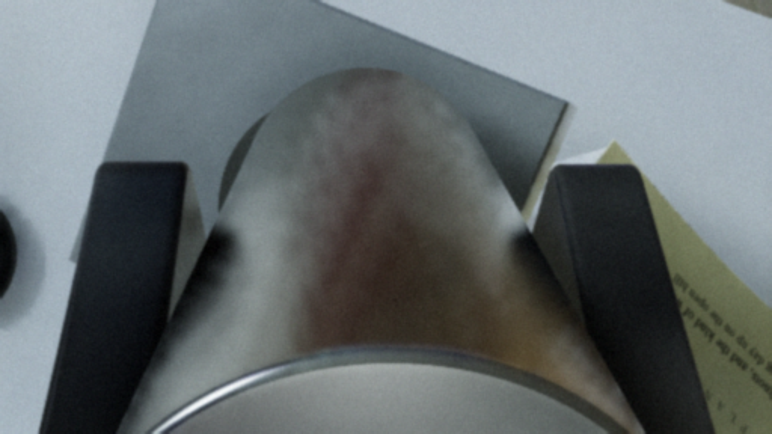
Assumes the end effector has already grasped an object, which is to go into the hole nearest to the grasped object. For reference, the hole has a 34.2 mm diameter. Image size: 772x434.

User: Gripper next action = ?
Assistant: Swing the object's tail end 16.4 degrees toward the top of the picture and 11.4 degrees away from the viewer, pivoting on its leading end. Shift the object 0.17 cm toward the bottom of the picture and 1.00 cm away from the viewer. Then push it straight in.
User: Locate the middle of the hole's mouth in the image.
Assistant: [326, 212]
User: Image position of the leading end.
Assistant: [365, 188]
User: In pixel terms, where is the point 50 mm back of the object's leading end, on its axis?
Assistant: [373, 371]
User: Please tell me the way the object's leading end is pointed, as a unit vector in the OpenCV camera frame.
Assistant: [-0.03, -0.31, 0.95]
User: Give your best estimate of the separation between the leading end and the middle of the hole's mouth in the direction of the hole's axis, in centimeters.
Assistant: 1.14 cm
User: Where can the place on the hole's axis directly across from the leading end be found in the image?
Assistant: [300, 221]
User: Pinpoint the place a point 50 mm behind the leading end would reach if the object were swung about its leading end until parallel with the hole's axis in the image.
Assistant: [195, 233]
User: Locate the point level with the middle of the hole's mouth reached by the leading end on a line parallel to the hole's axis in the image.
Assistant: [386, 182]
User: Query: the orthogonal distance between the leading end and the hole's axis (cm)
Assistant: 1.01 cm
